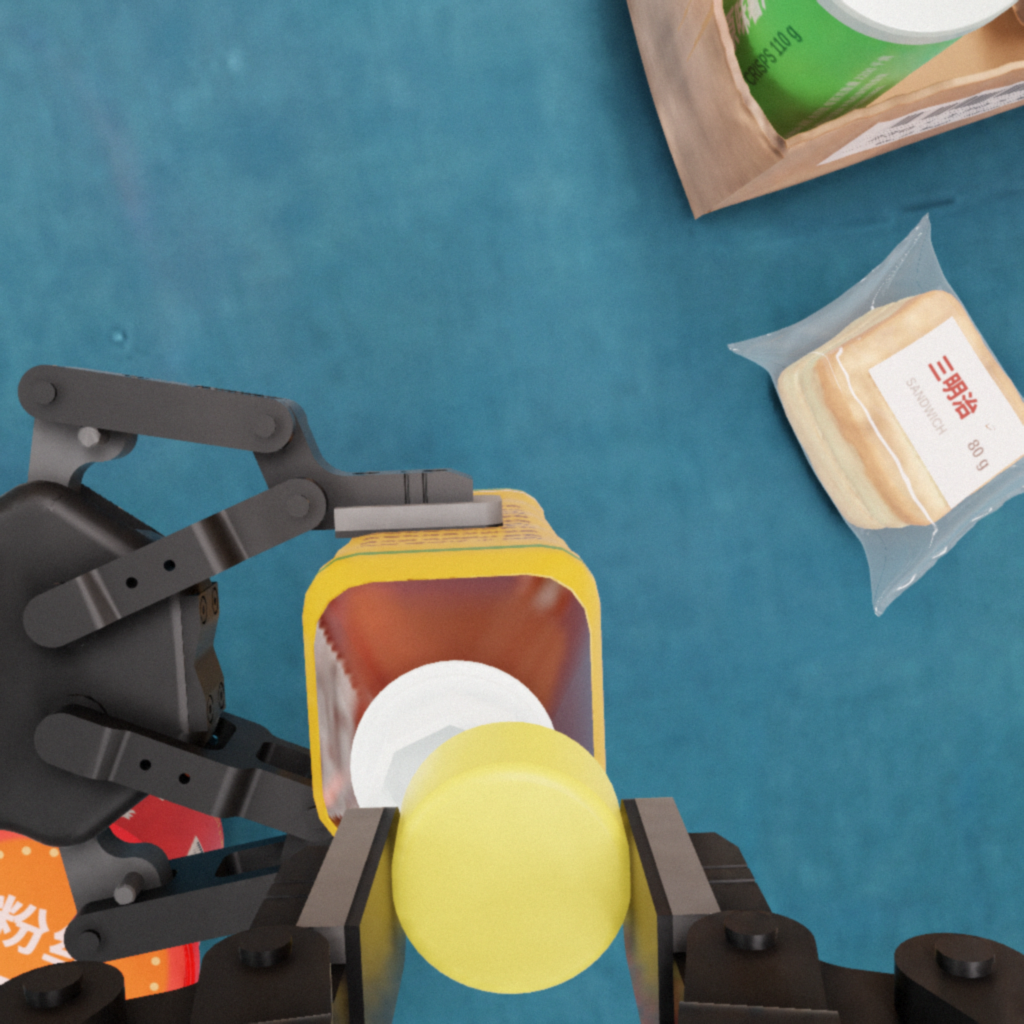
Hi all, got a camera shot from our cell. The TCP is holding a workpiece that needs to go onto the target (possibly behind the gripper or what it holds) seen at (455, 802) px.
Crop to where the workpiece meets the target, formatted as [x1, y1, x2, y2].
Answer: [240, 524, 740, 1024]
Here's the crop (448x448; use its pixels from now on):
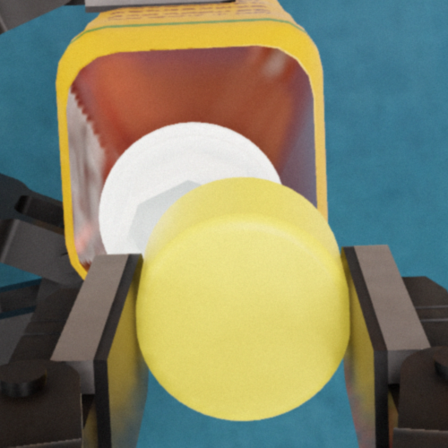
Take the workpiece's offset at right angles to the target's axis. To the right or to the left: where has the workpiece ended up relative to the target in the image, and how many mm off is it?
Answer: To the right, 8 mm
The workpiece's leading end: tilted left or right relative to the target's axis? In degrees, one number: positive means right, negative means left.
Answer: 1
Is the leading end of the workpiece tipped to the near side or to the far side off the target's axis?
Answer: Near side
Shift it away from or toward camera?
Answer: Toward
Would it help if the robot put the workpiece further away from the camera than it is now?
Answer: No
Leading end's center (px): [241, 272]
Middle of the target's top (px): [192, 249]
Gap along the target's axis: 3 mm
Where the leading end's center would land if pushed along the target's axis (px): [241, 264]
